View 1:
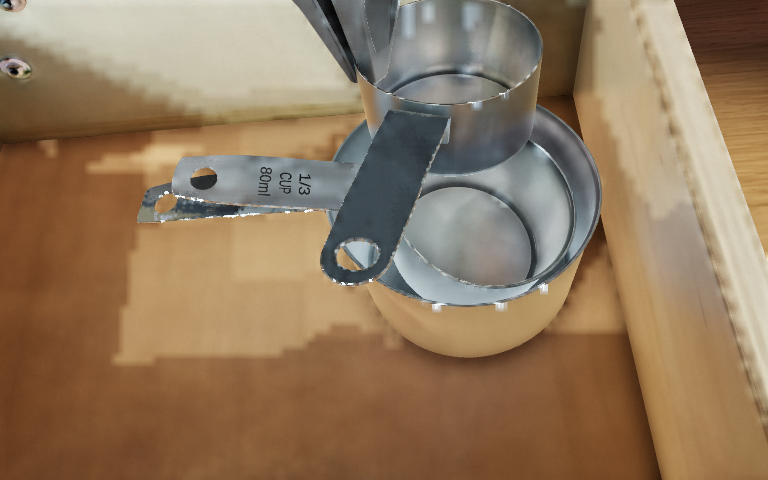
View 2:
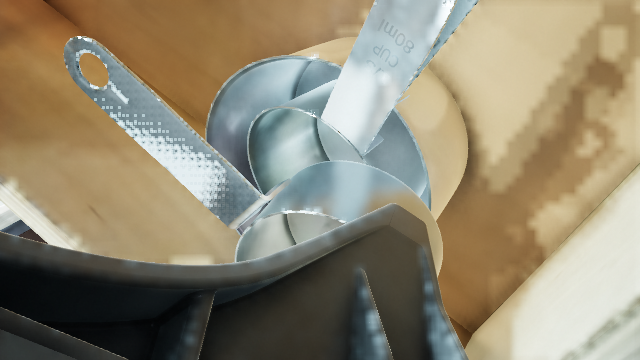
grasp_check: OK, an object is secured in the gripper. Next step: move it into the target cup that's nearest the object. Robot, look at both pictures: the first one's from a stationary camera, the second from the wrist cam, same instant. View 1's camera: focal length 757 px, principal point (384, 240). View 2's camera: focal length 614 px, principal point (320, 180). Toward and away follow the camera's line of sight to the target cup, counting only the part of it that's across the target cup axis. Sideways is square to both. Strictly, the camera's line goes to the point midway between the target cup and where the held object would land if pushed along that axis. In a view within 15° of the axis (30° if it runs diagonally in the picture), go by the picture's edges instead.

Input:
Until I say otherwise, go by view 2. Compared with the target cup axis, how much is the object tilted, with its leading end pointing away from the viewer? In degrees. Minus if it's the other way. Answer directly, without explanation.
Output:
1

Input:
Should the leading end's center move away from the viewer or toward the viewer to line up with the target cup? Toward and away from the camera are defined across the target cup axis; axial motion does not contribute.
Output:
away

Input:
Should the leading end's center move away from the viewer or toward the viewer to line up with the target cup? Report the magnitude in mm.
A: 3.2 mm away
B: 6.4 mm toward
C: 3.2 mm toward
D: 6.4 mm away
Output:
D

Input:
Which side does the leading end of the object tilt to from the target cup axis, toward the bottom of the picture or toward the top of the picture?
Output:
up

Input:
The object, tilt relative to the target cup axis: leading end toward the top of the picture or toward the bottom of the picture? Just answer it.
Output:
up
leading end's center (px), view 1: (450, 124)
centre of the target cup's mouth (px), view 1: (460, 186)
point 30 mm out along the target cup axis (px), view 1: (460, 124)
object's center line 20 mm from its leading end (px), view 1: (450, 73)
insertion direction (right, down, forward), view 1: [0.09, 0.52, 0.85]
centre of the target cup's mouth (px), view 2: (310, 184)
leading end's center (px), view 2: (358, 230)
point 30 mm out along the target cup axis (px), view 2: (253, 230)
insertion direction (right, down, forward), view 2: [0.53, -0.43, 0.74]
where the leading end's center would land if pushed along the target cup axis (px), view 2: (365, 223)
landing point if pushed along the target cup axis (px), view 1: (451, 133)
